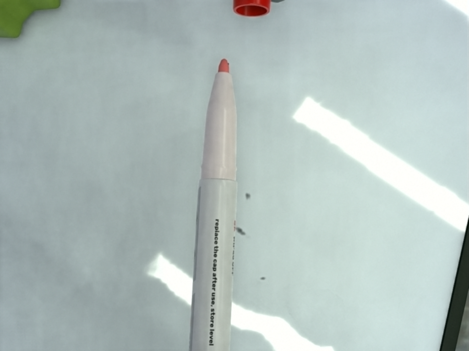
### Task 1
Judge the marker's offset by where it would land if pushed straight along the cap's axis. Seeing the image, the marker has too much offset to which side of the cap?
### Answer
The left

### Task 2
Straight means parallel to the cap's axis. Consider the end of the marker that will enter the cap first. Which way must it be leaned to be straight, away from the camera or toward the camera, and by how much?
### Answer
Toward the camera, 8°

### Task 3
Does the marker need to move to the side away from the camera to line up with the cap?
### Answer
Yes

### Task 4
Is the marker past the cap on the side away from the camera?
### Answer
No
